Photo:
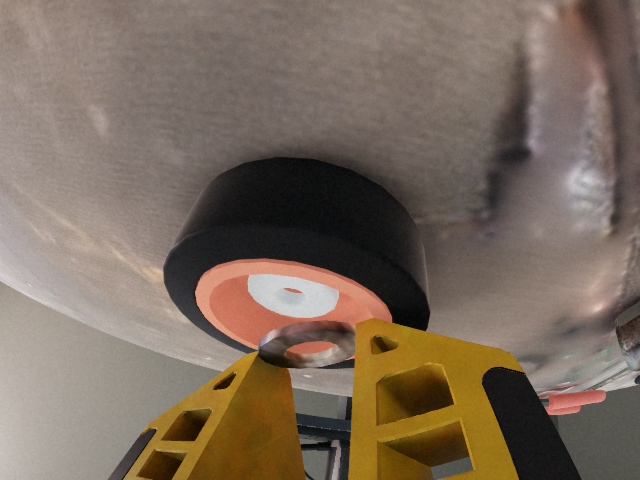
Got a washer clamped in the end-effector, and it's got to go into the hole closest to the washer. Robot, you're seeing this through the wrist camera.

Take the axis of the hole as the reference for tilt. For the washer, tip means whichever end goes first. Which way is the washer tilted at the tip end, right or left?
Left
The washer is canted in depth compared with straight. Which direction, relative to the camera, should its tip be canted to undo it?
Toward the camera
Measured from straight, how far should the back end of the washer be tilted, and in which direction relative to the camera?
2°, away from the camera
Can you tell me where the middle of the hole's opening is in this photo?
x=290, y=326
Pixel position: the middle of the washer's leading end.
x=310, y=344
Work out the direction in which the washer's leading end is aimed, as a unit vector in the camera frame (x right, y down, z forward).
[-0.12, -0.75, 0.65]
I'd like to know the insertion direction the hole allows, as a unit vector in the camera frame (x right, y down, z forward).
[0.12, -0.75, 0.65]
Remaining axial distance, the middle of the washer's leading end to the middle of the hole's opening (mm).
4.1 mm
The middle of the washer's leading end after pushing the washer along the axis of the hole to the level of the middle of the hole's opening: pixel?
x=312, y=329
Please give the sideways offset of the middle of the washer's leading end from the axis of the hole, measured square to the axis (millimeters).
5.6 mm
